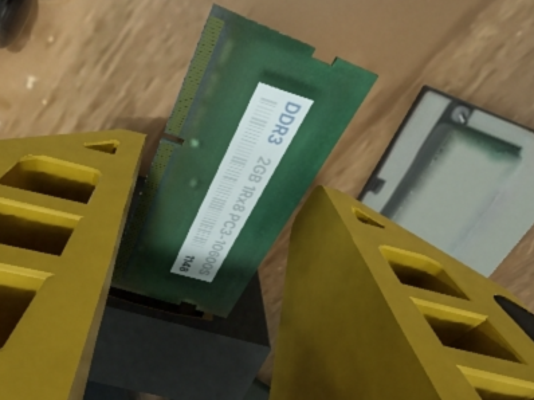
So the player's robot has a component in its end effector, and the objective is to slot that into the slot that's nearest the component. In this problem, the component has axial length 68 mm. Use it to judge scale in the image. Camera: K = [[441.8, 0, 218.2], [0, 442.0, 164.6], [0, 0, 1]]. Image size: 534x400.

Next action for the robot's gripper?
Tilt the component's tail end 3° left and 7° farther from the camera, pivoting on its leading end. Shift the component 5.5 mm left and 8.1 mm farther from the camera. Then slide it straight in.

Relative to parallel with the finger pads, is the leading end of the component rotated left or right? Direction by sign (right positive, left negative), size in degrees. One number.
-5

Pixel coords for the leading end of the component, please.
(167, 300)

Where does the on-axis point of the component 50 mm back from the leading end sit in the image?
(253, 131)

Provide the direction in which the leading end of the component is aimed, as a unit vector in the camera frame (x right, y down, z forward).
[-0.37, 0.78, 0.51]

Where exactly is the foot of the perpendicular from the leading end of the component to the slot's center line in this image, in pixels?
(155, 271)

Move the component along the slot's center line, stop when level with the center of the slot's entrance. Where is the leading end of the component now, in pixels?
(156, 326)

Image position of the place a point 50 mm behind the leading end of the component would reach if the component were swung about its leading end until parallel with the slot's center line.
(245, 115)
